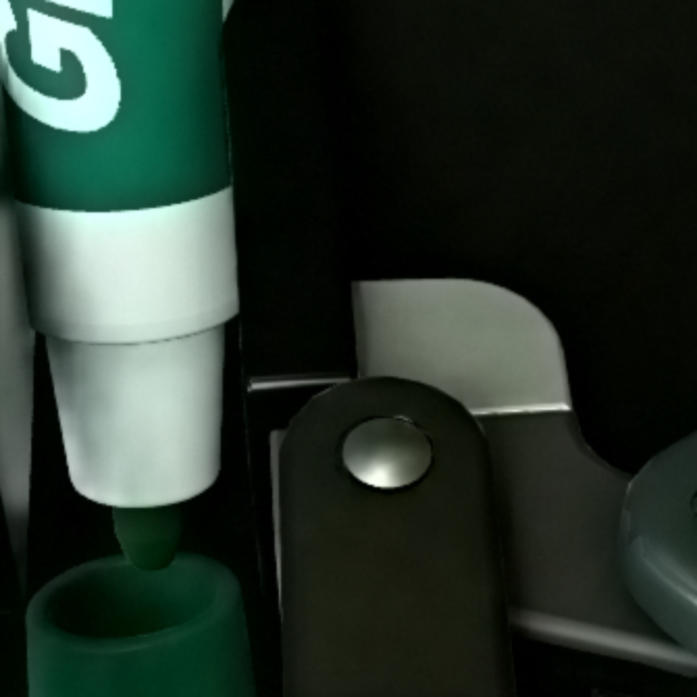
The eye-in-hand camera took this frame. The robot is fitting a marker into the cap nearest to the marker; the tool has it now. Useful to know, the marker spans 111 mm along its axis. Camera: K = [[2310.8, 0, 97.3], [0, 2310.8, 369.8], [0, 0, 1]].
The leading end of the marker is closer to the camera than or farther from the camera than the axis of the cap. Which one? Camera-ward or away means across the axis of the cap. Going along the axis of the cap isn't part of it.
farther

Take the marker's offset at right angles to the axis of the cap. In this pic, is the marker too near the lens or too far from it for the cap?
Too far

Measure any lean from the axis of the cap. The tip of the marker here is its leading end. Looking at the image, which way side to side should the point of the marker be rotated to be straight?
Right

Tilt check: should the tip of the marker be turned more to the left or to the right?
right

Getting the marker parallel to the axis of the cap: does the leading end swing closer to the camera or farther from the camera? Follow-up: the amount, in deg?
closer, 1°

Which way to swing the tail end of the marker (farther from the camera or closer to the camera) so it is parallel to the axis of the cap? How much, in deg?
farther, 1°

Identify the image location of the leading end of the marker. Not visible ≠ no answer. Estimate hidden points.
[151, 563]

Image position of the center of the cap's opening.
[131, 596]

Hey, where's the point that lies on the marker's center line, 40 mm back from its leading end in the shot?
[113, 42]

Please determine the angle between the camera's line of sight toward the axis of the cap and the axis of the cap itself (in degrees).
64°

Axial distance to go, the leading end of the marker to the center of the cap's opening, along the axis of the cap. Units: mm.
1.7 mm

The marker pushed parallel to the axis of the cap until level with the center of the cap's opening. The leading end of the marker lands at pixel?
[154, 583]
